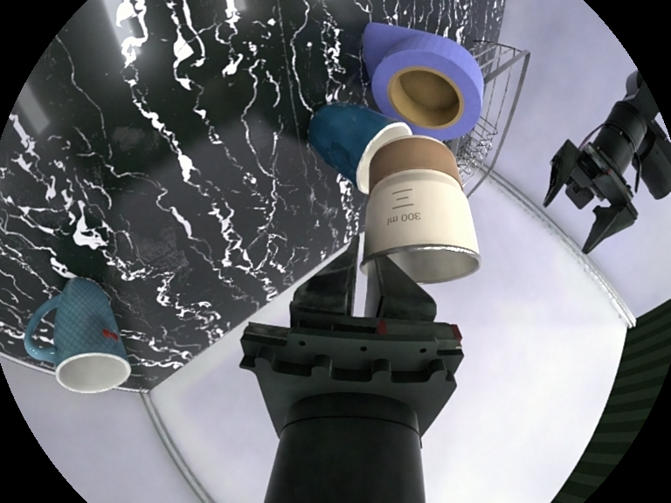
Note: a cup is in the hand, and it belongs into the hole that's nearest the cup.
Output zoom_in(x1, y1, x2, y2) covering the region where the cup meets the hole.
zoom_in(230, 0, 590, 360)
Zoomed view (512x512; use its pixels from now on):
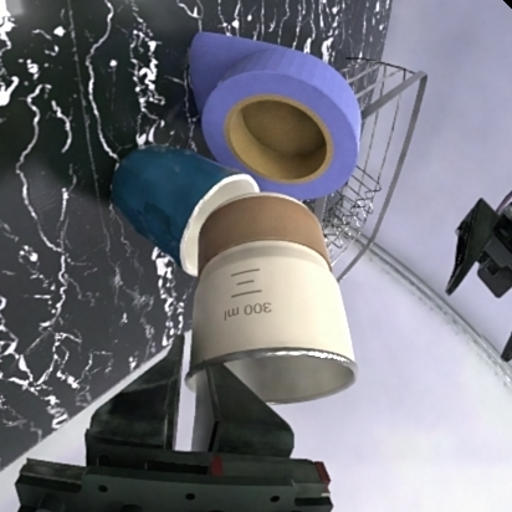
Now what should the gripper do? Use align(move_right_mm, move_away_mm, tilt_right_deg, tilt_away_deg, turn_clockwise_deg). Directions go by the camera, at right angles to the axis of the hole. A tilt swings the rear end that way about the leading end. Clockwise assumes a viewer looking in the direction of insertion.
align(-9.4, 3.9, -21, 7, 0)
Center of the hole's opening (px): (277, 142)
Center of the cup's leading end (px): (259, 232)
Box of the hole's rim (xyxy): [229, 99, 326, 179]
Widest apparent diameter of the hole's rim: 101 px
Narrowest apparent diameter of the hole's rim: 74 px
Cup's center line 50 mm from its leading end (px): (268, 312)
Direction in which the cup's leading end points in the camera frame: [0.07, -0.94, 0.34]
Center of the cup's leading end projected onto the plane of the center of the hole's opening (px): (291, 143)
